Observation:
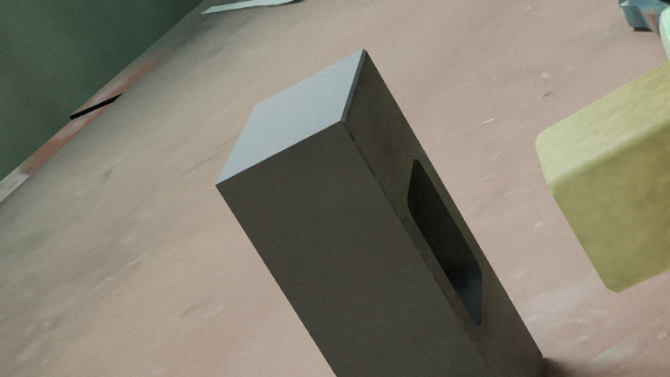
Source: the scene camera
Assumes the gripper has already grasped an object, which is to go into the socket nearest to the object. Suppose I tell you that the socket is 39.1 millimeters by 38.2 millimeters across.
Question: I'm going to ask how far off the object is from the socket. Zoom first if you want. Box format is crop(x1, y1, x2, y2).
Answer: crop(330, 20, 670, 360)
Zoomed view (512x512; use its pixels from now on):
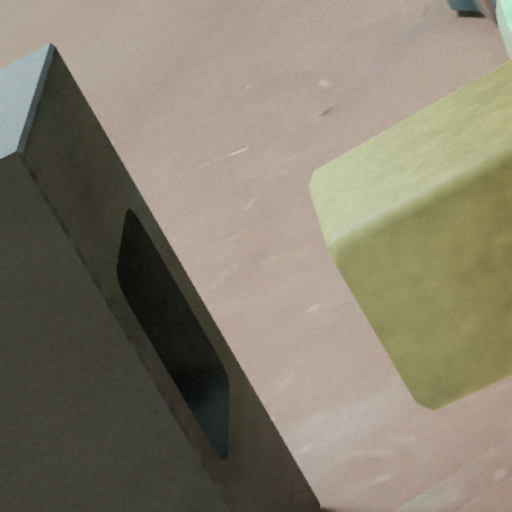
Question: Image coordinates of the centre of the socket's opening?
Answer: (175, 331)
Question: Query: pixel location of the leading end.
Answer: (360, 294)
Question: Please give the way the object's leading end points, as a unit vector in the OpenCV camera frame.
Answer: [-0.86, 0.46, 0.22]
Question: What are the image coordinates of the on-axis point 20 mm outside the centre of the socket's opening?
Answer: (279, 282)
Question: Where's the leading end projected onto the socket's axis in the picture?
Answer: (331, 257)
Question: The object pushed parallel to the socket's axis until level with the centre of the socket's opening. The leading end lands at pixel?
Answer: (208, 365)
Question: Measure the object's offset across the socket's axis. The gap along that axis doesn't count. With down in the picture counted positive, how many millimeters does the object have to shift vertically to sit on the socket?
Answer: -7.9 mm
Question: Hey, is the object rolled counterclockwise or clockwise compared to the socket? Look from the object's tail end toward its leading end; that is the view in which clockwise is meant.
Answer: Counterclockwise
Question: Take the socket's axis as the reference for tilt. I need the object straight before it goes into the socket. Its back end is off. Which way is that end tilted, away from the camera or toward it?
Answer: Away from the camera.
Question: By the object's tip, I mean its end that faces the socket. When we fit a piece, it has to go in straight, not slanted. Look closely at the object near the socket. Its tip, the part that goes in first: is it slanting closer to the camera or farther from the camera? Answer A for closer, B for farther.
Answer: A
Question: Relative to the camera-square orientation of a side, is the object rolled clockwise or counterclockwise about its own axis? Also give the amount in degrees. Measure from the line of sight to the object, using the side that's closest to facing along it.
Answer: Counterclockwise, 26°
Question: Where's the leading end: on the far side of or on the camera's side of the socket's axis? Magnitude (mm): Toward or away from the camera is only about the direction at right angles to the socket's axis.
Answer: Far side, 12.0 mm
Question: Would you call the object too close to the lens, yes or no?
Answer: No
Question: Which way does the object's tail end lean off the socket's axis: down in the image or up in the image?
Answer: Up
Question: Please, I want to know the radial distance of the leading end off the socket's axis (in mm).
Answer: 14.3 mm
